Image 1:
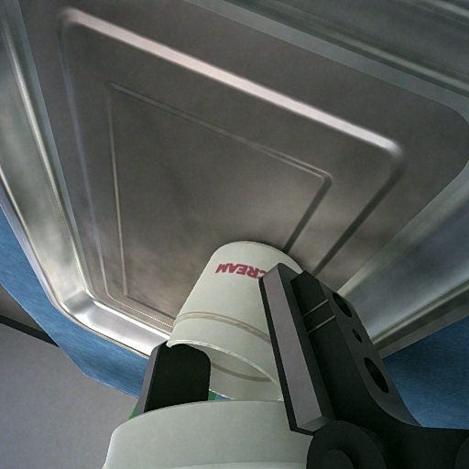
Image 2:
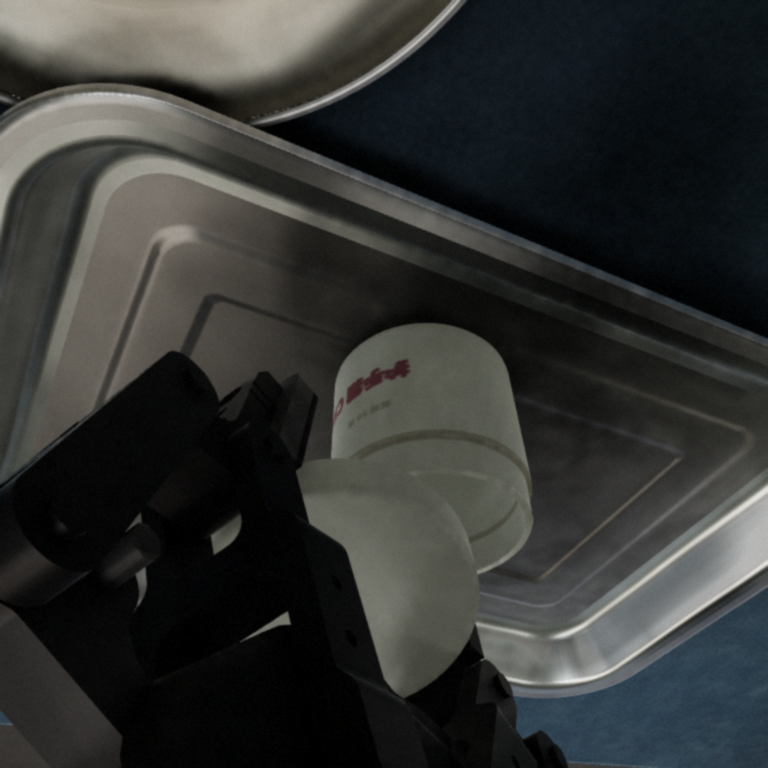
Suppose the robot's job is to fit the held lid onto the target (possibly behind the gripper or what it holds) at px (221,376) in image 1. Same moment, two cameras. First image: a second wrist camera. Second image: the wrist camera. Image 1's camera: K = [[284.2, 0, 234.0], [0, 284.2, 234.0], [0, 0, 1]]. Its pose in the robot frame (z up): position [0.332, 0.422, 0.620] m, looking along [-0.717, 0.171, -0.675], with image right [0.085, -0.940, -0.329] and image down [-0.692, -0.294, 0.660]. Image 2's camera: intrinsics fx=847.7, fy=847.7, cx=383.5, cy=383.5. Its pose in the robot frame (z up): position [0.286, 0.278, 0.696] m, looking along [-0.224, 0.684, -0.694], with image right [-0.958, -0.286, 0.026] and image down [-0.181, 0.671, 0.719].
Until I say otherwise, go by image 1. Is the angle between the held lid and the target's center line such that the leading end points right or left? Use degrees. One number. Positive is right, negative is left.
-21

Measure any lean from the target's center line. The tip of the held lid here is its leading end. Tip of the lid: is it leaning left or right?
Left.

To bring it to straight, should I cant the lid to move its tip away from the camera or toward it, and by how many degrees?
Tip toward the camera, 5°

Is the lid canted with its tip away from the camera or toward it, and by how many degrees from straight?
Tip away from the camera, 5°

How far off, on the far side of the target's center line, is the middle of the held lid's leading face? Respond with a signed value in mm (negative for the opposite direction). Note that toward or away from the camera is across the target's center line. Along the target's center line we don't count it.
-24

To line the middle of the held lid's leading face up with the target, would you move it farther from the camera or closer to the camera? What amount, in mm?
farther, 24 mm
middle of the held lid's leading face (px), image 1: (229, 438)
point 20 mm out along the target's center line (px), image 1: (197, 442)
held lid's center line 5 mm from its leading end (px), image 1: (229, 465)
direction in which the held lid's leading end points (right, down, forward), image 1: [-0.04, -0.67, 0.74]
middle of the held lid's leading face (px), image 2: (339, 574)
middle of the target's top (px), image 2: (433, 530)
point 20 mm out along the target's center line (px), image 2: (439, 610)
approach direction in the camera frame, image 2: [-0.03, -0.72, 0.69]
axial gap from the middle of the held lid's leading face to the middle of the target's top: 20 mm
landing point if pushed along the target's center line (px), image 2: (340, 493)
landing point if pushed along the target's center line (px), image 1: (252, 359)

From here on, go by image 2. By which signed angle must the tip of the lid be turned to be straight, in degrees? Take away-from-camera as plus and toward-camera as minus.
-22°
